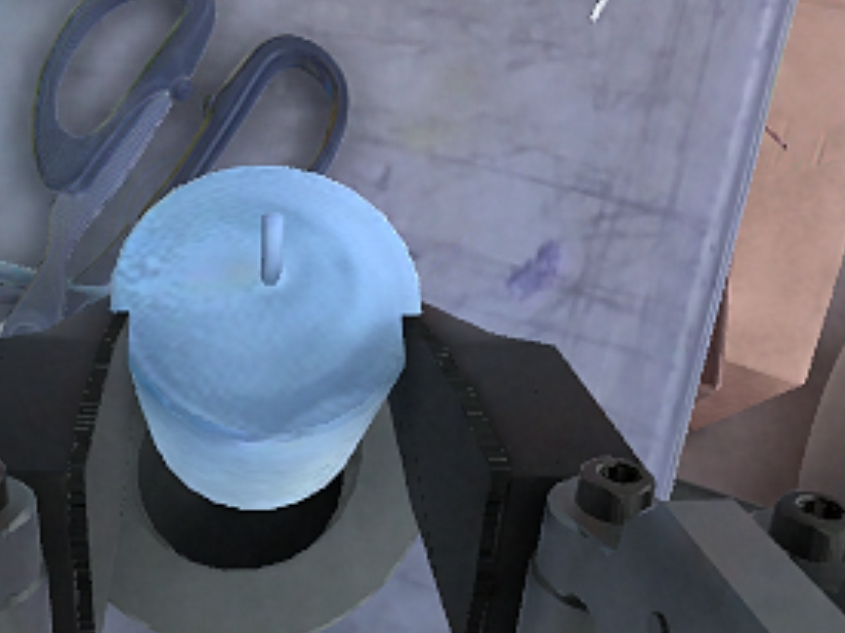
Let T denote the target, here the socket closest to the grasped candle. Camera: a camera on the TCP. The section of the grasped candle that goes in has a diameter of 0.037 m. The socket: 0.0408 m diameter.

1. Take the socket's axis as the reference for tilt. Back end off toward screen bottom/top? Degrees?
Toward screen top, 11°
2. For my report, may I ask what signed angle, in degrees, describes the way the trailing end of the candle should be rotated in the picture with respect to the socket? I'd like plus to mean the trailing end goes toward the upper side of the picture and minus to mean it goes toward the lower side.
-11°
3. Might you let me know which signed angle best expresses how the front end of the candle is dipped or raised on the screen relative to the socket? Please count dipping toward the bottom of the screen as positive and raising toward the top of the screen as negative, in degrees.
+11°
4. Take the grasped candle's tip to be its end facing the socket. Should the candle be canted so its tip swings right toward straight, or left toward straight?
Right
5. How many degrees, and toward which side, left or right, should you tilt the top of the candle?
2 degrees, left
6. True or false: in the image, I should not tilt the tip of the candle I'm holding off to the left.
True
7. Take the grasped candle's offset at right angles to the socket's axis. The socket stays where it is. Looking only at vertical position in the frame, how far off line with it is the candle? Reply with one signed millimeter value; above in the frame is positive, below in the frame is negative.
+4.4 mm
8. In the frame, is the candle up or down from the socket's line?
It's up from the line in the frame.
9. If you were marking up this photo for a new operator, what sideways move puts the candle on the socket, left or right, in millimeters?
Left, 2.8 mm
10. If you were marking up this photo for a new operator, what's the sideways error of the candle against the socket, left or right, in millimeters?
Right, 2.8 mm
